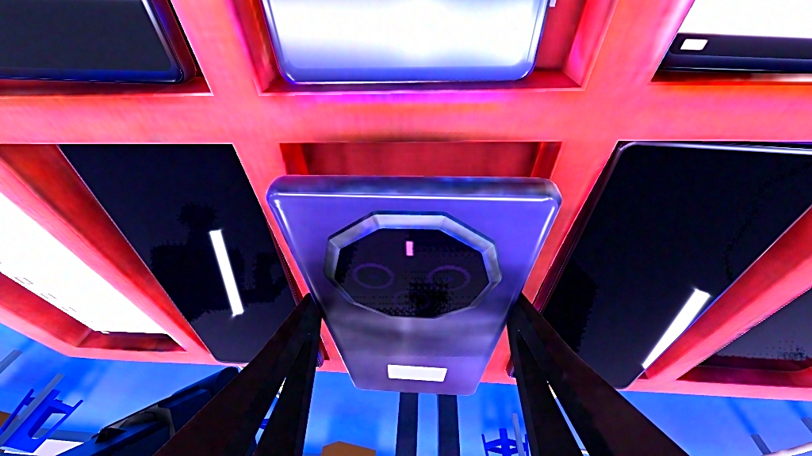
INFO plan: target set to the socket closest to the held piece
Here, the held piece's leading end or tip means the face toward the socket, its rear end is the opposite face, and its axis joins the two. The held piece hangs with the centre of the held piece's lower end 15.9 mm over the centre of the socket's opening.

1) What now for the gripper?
Swing the held piece's rear end 4° to the near side, pivoting on its leading end. Shift the held piece 2.3 mm to the far side. Then guide it straight in.
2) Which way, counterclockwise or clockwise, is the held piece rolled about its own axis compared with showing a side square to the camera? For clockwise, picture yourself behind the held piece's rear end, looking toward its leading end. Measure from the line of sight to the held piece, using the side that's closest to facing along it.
counterclockwise
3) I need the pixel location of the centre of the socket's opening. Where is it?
[415, 295]
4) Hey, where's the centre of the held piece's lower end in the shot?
[413, 320]
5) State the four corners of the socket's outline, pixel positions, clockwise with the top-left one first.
[276, 139], [563, 141], [482, 370], [351, 362]
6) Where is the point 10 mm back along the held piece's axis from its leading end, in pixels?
[412, 341]
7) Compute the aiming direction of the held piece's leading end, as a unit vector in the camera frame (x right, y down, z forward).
[0.06, -0.71, 0.70]
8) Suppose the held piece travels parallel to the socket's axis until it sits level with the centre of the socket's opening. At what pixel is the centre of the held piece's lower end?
[414, 292]
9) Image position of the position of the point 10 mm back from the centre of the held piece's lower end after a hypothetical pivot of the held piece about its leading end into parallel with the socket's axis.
[412, 341]
